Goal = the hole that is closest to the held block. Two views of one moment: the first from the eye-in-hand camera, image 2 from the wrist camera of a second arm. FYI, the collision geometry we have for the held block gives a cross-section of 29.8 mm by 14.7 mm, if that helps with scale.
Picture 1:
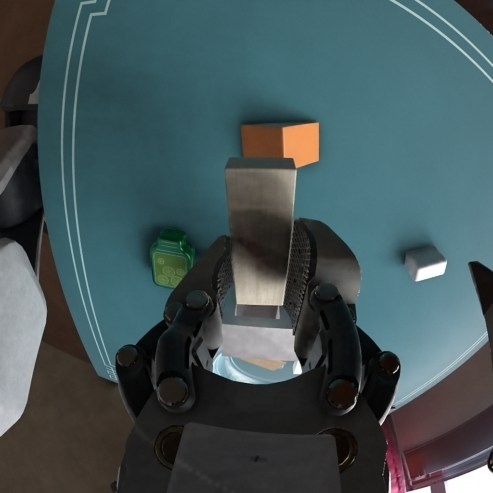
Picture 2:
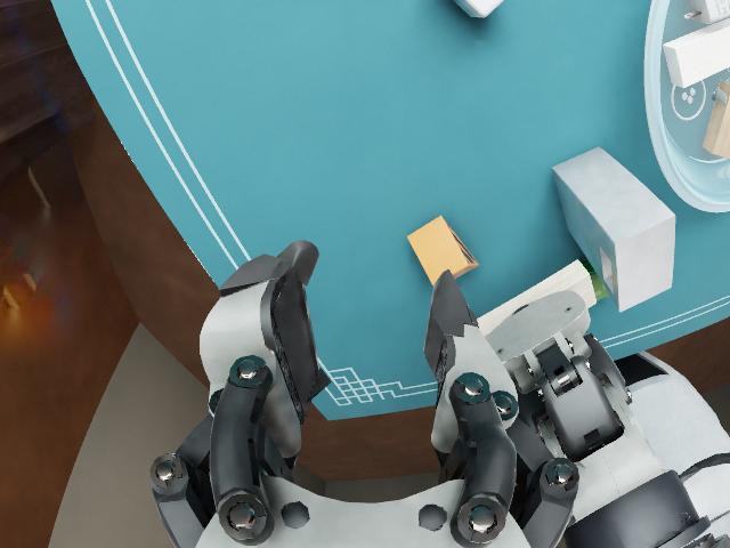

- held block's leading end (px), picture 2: [588, 281]
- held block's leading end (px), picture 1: [259, 296]
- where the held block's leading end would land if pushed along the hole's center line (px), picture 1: [257, 310]
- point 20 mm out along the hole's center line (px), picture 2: [579, 283]
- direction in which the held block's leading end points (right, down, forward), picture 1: [0.03, 0.76, 0.64]
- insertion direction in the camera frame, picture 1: [-0.06, 0.82, 0.56]
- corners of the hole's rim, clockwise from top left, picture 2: [599, 245], [610, 261], [613, 295], [603, 278]
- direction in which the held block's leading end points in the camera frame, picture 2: [0.81, -0.50, -0.32]
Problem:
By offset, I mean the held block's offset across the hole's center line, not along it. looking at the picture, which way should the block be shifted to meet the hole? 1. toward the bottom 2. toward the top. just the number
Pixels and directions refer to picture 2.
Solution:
2
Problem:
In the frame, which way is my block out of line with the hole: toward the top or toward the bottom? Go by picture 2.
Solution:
bottom
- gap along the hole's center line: 14.6 mm
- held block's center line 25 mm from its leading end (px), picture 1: [260, 269]
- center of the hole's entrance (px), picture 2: [607, 270]
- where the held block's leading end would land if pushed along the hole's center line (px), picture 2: [608, 272]
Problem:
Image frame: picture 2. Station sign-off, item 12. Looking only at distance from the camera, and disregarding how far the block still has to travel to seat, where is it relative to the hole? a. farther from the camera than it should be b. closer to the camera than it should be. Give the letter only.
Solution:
b
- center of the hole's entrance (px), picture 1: [257, 309]
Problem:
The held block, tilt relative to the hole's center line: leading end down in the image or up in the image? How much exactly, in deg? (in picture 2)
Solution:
8° up
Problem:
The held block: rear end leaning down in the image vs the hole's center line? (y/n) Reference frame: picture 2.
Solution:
yes
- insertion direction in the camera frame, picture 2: [0.85, -0.38, -0.36]
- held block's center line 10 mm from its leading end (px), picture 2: [574, 289]
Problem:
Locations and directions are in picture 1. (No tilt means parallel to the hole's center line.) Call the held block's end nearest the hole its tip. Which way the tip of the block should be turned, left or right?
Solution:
It should be turned to the left.
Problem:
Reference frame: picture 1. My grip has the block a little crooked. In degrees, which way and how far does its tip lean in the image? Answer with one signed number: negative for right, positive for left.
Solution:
-4°
